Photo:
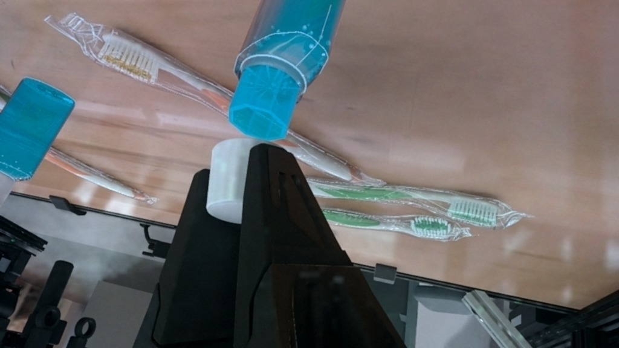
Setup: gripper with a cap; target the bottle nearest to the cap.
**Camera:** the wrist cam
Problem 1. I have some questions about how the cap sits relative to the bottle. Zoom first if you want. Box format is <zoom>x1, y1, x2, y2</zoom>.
<zoom>200, 90, 330, 220</zoom>
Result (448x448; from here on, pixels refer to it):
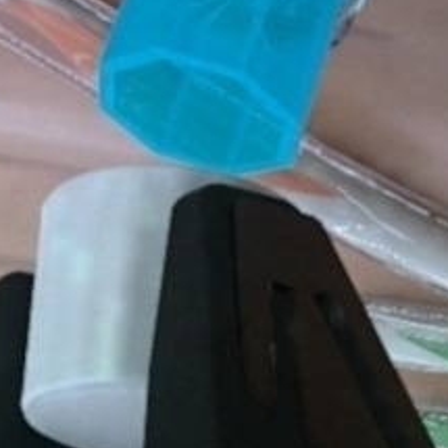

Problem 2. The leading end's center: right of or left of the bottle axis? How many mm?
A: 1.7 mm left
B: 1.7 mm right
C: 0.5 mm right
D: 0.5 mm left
B

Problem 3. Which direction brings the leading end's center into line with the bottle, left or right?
left

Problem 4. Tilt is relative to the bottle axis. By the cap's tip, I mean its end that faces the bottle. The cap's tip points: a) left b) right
a

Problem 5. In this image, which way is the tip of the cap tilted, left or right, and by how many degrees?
Left, 12.3 degrees

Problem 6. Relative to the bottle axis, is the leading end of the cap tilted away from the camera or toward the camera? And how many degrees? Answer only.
1.1° toward

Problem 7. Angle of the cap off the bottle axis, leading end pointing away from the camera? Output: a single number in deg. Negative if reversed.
-1.1

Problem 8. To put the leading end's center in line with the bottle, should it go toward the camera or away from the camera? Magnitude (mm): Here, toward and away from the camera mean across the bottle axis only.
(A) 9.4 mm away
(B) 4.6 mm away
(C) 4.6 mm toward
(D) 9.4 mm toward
D

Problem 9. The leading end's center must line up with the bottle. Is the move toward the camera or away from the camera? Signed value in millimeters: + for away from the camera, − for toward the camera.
-9.4

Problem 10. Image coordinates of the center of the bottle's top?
[196, 115]

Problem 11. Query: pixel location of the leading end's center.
[179, 224]

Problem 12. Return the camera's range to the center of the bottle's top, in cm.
12.9 cm

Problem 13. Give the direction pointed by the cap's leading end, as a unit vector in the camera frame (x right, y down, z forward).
[0.04, -0.92, 0.38]

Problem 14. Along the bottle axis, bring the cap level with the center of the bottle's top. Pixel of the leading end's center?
[197, 174]
